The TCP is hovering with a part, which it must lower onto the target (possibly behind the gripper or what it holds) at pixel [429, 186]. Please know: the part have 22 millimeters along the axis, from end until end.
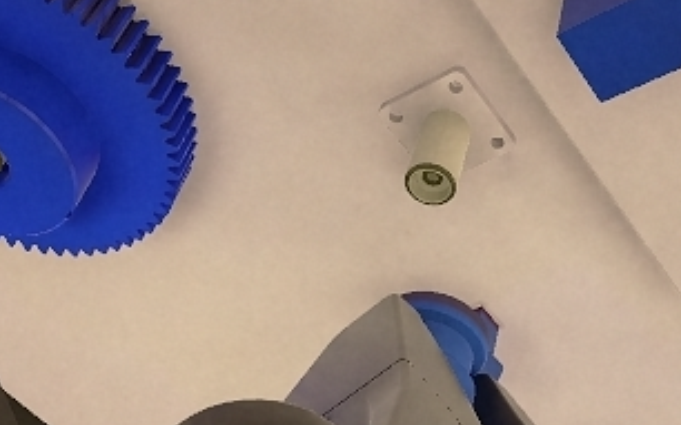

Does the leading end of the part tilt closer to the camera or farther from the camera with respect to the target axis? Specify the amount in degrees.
0°

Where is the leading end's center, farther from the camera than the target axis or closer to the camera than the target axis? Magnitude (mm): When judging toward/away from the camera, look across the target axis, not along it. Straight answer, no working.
11.3 mm closer

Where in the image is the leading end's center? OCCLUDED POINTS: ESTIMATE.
(435, 328)

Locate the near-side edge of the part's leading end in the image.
(446, 290)

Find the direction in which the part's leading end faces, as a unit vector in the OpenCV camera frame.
[0.19, -0.70, 0.68]

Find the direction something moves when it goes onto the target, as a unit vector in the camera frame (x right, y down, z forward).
[0.18, -0.71, 0.69]

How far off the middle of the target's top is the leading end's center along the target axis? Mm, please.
39.2 mm

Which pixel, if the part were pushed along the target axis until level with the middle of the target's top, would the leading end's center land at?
(482, 142)

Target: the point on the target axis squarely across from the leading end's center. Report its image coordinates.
(376, 370)
